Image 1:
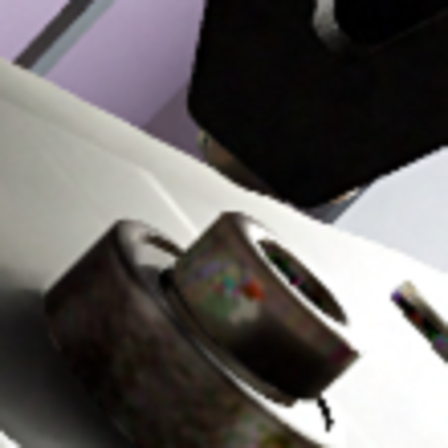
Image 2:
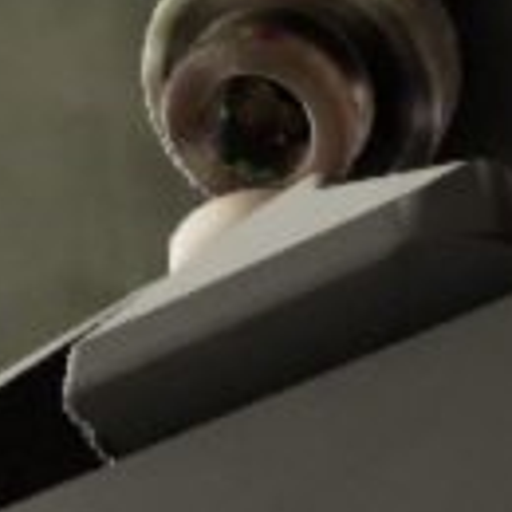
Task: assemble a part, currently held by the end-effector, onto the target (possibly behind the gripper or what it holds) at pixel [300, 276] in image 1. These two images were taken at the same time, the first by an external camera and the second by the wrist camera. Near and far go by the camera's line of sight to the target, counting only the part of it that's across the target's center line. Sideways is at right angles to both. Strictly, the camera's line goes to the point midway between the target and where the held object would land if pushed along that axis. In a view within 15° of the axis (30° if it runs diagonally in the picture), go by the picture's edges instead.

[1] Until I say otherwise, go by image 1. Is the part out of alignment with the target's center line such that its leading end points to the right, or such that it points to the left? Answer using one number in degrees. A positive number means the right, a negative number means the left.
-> +24.5
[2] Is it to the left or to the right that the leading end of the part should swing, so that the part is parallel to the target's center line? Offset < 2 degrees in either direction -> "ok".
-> left
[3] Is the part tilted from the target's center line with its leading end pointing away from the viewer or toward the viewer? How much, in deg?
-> away, 17.0 degrees
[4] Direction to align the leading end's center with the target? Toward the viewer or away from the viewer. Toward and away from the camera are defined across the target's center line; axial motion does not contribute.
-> toward
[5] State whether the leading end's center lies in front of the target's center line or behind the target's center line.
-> behind
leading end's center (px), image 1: [276, 169]
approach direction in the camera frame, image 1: [-0.71, 0.69, 0.15]
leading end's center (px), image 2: [253, 244]
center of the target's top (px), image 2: [253, 131]
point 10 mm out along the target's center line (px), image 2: [216, 182]
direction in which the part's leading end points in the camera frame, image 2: [-0.07, -0.73, 0.68]
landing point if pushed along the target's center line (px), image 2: [271, 217]
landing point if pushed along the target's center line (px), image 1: [238, 207]
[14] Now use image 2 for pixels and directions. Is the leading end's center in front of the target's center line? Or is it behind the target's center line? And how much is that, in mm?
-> behind, 7.0 mm
